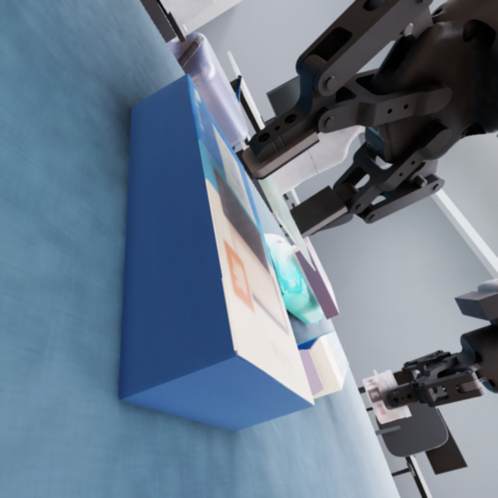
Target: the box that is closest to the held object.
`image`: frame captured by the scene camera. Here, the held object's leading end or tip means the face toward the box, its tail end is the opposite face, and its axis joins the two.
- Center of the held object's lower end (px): (273, 200)
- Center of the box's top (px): (243, 214)
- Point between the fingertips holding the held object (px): (276, 198)
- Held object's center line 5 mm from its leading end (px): (280, 196)
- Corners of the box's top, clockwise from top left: (188, 71), (244, 166), (316, 405), (239, 354)
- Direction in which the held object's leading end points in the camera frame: [-0.85, 0.49, 0.20]
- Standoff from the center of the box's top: 2.06 cm
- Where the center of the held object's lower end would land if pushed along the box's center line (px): (242, 215)
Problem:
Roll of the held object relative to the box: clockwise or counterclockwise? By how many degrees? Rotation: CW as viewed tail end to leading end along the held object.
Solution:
0.1° clockwise
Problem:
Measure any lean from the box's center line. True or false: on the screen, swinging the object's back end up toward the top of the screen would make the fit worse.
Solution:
True
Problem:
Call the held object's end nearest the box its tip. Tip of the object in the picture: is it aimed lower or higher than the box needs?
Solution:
lower
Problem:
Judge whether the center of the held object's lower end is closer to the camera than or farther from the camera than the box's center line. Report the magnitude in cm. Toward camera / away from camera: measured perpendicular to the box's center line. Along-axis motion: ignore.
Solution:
Can't tell exactly from this view: probably between 0.70 cm closer and 0.70 cm farther. I'd look again from closer, or from another side.
